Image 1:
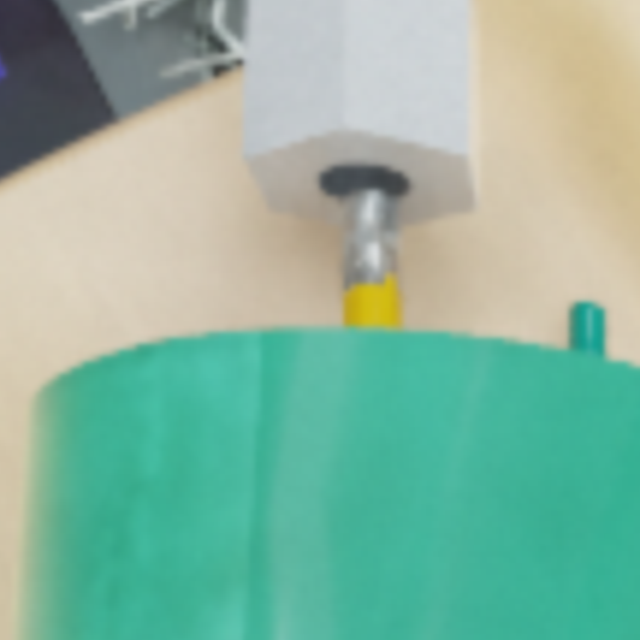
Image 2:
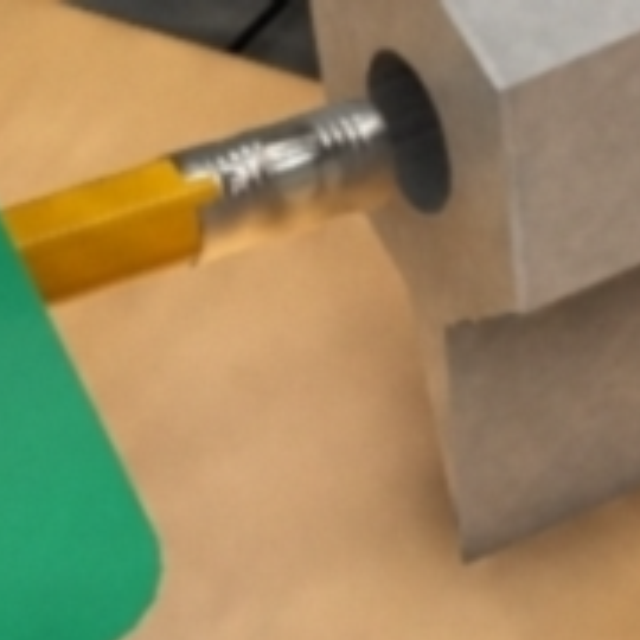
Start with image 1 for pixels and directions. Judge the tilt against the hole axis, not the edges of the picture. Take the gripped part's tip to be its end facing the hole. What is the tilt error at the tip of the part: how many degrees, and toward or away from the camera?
8° away from the camera
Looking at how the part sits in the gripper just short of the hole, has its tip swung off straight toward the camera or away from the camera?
Its tip has swung 8° away from the camera.
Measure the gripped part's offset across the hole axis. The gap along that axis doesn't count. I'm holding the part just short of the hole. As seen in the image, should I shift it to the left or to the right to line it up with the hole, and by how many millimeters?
To the left, 0.7 mm
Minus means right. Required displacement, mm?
0.7 mm
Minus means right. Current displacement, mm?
-0.7 mm
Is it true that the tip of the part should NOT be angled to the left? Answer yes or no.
yes
